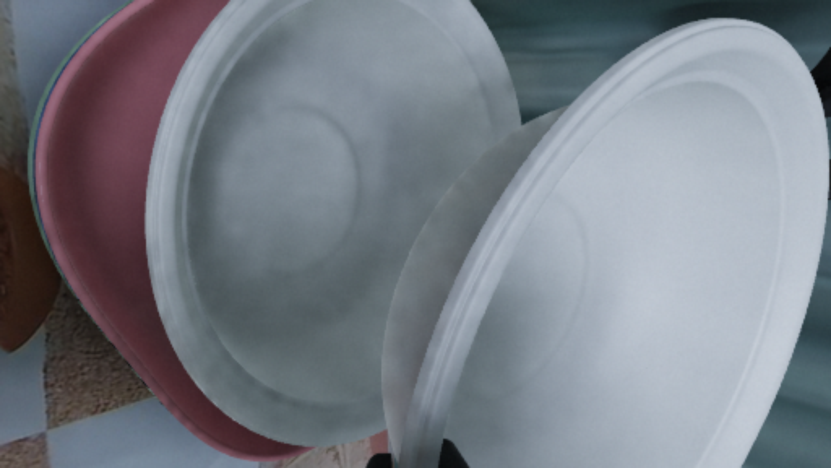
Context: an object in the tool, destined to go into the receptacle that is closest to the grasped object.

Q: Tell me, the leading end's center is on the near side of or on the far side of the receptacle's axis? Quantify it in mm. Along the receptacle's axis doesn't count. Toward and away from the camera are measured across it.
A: 9 mm to the far side

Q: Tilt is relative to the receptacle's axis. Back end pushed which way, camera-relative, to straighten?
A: Away from the camera.

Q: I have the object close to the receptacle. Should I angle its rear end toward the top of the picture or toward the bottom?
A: Top

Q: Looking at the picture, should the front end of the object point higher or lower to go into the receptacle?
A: lower
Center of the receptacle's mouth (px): (390, 208)
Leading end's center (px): (513, 296)
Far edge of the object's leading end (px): (594, 311)
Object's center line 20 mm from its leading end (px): (578, 327)
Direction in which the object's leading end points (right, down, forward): [-0.63, -0.29, 0.72]
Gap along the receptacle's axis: 40 mm
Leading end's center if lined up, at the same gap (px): (507, 230)
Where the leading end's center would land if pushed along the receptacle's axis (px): (400, 266)
